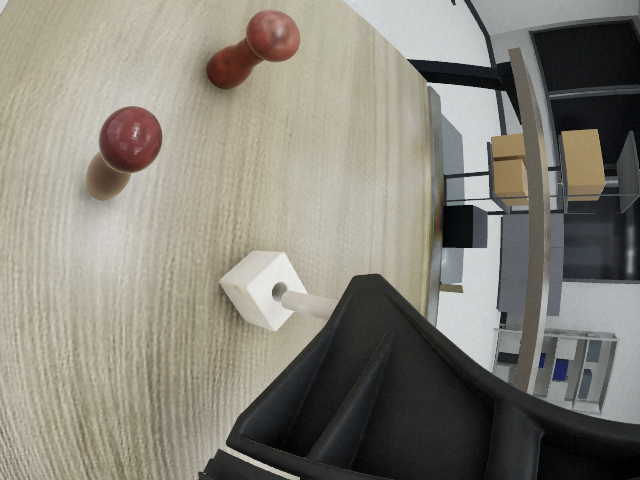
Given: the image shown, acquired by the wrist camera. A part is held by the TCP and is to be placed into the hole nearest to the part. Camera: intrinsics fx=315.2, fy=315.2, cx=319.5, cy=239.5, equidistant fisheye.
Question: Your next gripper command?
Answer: Move the part 2.8 mm up in the image and 3.6 mm farther from the camera. Then slide it straight in.
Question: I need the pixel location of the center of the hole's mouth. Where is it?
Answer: [280, 292]
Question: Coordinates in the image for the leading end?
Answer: [287, 299]
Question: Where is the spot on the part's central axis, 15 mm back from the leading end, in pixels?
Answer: [310, 305]
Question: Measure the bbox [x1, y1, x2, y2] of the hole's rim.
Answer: [272, 282, 288, 302]
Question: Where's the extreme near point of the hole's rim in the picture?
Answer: [272, 290]
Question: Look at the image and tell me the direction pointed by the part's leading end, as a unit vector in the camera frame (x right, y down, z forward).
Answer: [-0.71, -0.02, 0.70]
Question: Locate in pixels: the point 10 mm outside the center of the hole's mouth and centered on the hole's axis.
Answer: [293, 295]
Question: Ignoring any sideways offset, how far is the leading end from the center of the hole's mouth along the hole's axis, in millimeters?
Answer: 10.6 mm
